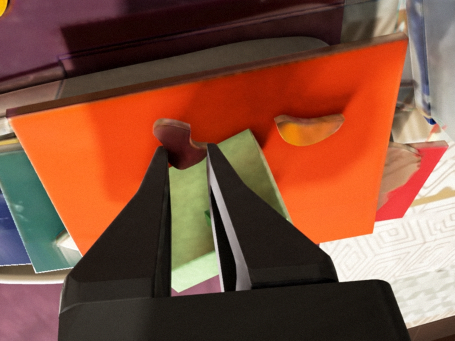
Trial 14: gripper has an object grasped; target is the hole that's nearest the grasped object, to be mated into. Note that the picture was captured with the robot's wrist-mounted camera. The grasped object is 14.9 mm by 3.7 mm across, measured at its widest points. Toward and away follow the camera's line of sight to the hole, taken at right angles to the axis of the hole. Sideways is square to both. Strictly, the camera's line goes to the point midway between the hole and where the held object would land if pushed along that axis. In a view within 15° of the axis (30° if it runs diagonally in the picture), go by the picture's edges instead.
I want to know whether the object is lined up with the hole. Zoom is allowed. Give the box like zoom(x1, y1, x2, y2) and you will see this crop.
zoom(120, 70, 290, 240)
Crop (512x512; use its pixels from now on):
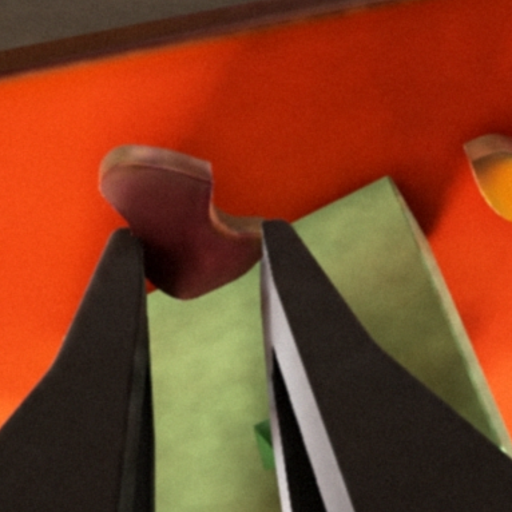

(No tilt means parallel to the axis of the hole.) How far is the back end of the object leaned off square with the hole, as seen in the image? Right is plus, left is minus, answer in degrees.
-3°
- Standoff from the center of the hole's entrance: 23.7 mm

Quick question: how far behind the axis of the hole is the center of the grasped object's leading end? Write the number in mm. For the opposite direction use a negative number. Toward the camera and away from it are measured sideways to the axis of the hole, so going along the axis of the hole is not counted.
+6.9

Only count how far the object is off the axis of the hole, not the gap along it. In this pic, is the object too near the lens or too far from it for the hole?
Too far
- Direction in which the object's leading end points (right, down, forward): [0.49, 0.60, 0.63]

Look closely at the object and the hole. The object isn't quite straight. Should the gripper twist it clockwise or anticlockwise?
anticlockwise

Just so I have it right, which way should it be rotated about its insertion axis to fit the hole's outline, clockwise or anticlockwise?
Anticlockwise
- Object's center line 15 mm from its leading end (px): (154, 192)
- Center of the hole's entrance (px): (323, 417)
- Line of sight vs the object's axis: 54°
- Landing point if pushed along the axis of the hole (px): (306, 377)
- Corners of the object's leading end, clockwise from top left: (182, 287), (269, 242), (272, 262), (184, 308)

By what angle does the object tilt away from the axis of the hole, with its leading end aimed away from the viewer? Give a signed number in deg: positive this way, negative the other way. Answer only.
-10

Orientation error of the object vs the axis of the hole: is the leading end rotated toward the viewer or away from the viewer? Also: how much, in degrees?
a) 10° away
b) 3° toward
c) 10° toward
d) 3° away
c
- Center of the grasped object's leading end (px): (227, 275)
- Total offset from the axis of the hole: 7.0 mm
